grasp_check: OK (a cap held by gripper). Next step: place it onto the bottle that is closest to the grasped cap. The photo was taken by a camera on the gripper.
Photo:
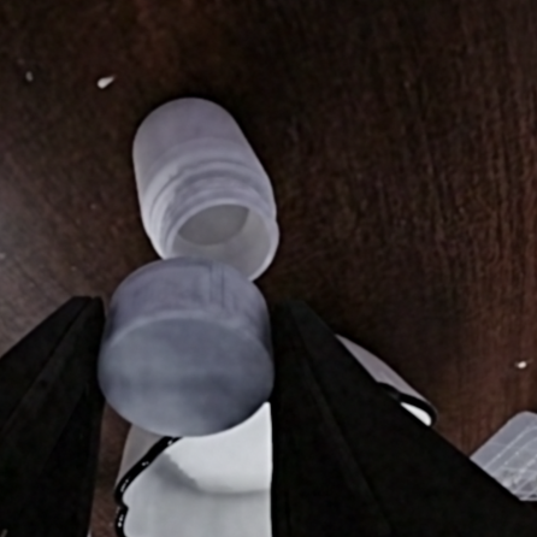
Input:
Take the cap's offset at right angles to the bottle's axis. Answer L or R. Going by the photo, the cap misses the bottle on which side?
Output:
L
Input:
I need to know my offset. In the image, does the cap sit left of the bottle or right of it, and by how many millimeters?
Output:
Left of it, 11 mm
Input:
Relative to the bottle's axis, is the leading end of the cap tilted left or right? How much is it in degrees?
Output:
9° right
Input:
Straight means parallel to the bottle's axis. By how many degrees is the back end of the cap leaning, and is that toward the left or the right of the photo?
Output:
9°, toward the left.
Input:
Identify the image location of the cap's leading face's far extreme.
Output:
(205, 381)
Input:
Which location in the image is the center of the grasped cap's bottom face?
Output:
(188, 324)
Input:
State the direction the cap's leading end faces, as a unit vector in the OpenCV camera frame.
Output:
[-0.01, -0.62, 0.78]
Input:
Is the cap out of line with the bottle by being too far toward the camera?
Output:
Yes
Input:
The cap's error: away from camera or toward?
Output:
Toward the camera.
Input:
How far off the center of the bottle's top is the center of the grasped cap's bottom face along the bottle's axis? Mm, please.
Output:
24 mm
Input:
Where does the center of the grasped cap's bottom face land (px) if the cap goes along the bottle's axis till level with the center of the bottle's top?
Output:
(171, 249)
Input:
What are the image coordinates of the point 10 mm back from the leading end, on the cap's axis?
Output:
(186, 361)
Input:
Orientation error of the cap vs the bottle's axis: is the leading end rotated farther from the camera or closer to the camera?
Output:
farther
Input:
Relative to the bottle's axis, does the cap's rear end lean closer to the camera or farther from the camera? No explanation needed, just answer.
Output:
closer
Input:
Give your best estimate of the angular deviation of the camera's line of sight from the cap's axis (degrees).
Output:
39
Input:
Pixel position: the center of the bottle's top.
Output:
(222, 248)
